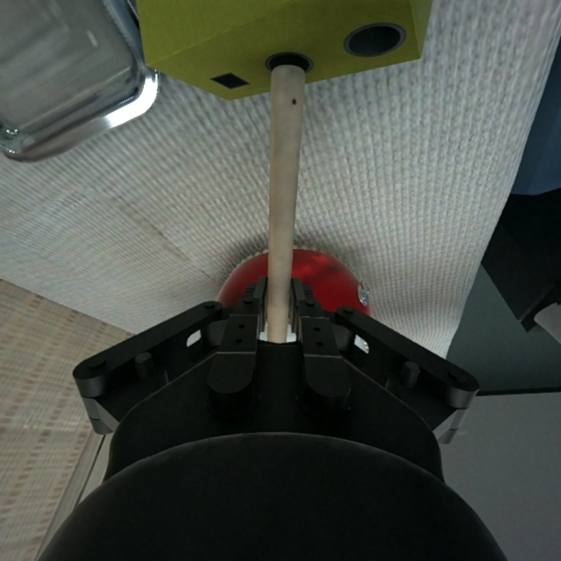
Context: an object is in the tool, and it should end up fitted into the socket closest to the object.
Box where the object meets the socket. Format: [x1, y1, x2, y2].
[170, 30, 340, 200]
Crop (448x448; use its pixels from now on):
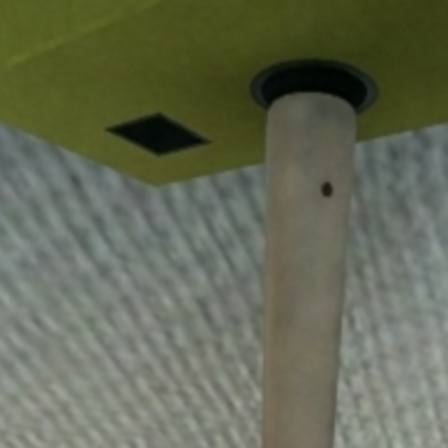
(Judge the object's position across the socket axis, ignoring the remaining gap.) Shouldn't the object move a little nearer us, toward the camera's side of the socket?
No
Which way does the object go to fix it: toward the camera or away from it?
Away from the camera, 4.2 mm.
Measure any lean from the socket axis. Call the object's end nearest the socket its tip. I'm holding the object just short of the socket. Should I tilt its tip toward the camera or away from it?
Away from the camera.
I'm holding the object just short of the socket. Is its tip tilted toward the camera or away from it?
Toward the camera.
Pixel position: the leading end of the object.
[312, 103]
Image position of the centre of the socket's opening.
[314, 93]
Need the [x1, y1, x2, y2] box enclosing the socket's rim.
[260, 65, 367, 117]
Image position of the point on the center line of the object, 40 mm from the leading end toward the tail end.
[301, 362]
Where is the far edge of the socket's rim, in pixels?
[313, 117]
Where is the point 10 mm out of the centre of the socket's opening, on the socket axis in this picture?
[311, 163]
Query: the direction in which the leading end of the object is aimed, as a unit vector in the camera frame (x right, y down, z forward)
[0.04, -0.88, -0.48]
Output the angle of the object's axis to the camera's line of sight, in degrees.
76°
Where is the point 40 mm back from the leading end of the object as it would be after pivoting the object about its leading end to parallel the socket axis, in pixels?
[302, 362]
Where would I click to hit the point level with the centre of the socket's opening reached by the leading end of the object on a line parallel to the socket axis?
[313, 81]
